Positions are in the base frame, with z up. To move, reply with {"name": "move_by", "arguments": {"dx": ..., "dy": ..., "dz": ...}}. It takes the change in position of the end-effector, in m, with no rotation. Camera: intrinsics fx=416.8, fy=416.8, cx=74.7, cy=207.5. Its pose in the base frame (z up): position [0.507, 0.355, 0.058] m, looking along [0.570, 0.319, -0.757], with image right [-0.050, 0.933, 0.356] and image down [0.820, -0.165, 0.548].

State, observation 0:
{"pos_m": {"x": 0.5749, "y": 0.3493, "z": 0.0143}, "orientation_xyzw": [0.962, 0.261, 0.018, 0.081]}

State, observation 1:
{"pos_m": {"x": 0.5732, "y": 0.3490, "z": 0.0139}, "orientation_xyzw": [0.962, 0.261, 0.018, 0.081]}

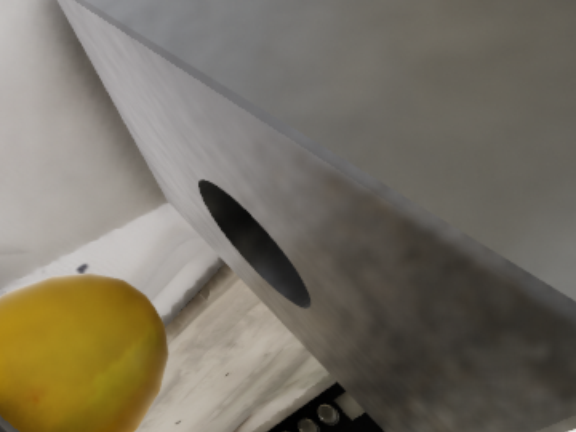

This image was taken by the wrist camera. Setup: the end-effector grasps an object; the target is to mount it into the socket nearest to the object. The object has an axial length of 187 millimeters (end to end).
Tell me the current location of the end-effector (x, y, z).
{"x": 0.5732, "y": 0.3490, "z": 0.0139}
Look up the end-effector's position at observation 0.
{"x": 0.5749, "y": 0.3493, "z": 0.0143}
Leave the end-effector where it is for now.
{"name": "move_by", "arguments": {"dx": 0.0000, "dy": 0.0000, "dz": 0.0000}}
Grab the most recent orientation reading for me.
[0.962, 0.261, 0.018, 0.081]
